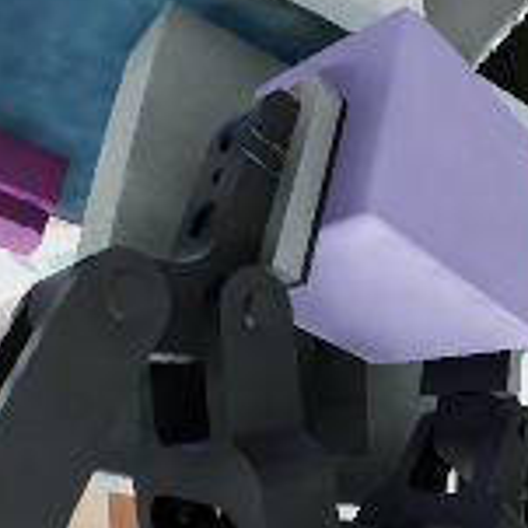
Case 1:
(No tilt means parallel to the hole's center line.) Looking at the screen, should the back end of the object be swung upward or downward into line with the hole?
upward

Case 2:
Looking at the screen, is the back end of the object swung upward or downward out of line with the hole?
downward

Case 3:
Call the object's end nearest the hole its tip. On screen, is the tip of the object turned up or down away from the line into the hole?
up

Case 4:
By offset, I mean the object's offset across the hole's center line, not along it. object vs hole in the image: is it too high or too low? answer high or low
high

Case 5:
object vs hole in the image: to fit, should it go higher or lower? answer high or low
low

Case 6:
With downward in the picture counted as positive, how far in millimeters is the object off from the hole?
-19.1 mm

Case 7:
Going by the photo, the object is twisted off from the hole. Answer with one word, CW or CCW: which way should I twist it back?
CCW

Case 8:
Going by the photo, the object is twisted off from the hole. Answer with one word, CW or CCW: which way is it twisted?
CW

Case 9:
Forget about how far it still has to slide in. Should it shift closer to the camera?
Yes

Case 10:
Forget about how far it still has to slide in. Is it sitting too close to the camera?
No

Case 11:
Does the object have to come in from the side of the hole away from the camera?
Yes
